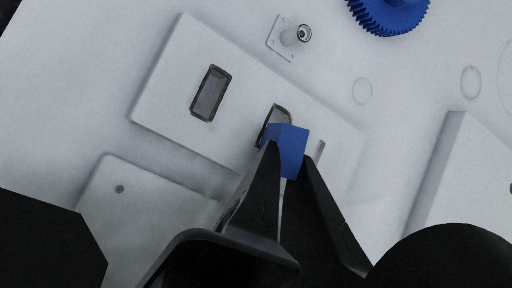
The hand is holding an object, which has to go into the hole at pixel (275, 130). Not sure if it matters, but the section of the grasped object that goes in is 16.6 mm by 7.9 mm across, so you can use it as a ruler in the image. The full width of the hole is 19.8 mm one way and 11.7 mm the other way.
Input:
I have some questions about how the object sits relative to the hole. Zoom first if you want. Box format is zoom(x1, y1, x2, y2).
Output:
zoom(200, 60, 340, 200)
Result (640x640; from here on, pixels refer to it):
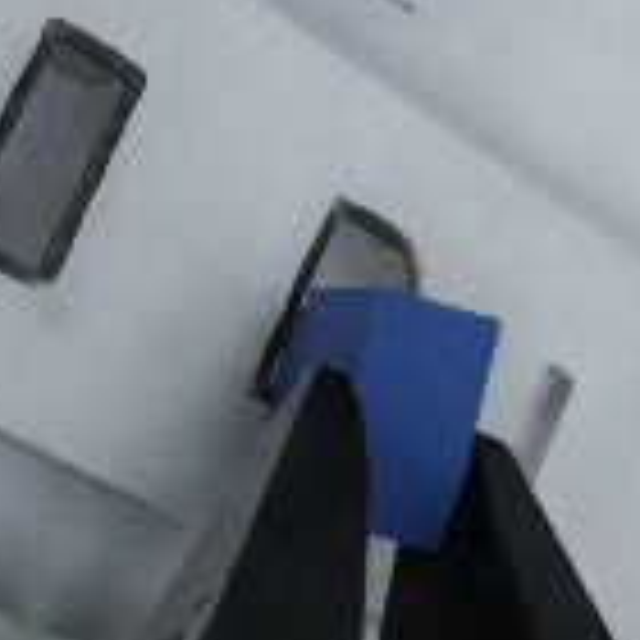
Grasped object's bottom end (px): (308, 406)
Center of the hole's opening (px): (346, 323)
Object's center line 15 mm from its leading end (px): (364, 414)
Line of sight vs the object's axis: 20°
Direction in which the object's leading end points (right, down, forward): [-0.32, -0.03, 0.95]
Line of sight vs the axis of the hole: 32°
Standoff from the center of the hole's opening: 3.6 mm
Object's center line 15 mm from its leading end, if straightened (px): (392, 419)
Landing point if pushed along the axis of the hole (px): (290, 404)

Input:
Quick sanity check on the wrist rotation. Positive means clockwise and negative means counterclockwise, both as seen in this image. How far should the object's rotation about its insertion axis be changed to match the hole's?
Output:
12°

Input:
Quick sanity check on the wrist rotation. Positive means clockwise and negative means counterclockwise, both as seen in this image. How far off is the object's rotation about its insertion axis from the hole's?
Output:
-12°

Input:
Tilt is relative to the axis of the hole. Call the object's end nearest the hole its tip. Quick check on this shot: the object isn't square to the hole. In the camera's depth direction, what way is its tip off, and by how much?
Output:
Away from the camera, 11°

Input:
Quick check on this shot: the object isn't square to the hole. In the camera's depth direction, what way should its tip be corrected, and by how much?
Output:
Toward the camera, 11°

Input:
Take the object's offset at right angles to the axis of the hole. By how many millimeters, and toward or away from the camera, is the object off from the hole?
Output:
5.6 mm toward the camera.

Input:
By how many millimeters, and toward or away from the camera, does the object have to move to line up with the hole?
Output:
5.6 mm away from the camera.

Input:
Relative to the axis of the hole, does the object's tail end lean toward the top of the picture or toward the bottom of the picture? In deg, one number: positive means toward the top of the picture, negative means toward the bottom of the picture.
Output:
1

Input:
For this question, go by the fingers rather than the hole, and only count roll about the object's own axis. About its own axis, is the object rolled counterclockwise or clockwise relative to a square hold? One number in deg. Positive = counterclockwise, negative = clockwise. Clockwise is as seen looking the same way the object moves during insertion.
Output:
9
